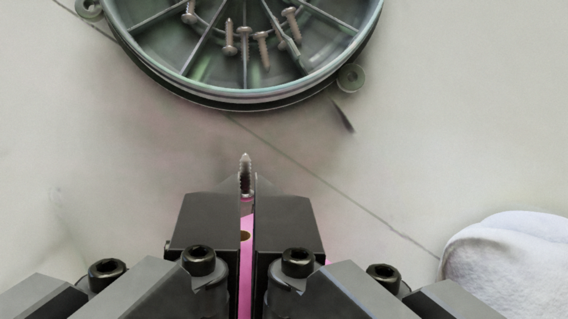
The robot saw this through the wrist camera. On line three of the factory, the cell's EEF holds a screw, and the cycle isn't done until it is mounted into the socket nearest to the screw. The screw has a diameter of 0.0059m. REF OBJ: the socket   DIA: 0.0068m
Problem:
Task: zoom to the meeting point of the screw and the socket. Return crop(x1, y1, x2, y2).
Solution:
crop(150, 130, 320, 300)
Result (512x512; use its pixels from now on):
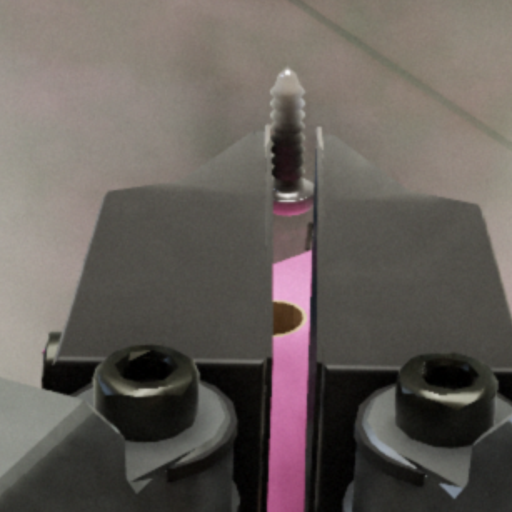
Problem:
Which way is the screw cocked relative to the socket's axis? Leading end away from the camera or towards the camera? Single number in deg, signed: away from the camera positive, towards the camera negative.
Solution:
0
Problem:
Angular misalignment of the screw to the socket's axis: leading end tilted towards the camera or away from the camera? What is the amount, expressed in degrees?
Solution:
0°
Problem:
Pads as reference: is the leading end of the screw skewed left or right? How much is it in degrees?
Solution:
Right, 3°
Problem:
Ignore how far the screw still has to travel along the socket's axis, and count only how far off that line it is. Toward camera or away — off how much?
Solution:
4.1 mm toward the camera.
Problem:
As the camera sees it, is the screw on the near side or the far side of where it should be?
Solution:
the near side
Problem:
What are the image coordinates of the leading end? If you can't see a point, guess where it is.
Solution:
[288, 207]
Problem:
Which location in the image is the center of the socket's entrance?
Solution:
[271, 318]
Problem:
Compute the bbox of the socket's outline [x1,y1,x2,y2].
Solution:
[240, 301, 302, 335]
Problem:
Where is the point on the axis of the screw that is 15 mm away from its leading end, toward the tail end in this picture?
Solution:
[287, 71]
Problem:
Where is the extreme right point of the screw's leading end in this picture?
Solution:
[317, 206]
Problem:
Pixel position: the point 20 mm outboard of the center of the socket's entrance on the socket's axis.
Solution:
[267, 152]
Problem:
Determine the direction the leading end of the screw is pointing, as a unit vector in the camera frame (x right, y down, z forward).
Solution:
[-0.03, 0.93, 0.38]
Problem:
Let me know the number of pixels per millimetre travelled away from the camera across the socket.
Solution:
4.9
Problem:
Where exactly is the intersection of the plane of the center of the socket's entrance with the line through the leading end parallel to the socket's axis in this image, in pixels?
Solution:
[290, 337]
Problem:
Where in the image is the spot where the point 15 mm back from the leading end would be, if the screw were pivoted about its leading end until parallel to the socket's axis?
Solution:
[285, 71]
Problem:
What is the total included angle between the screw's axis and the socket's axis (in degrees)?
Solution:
1°
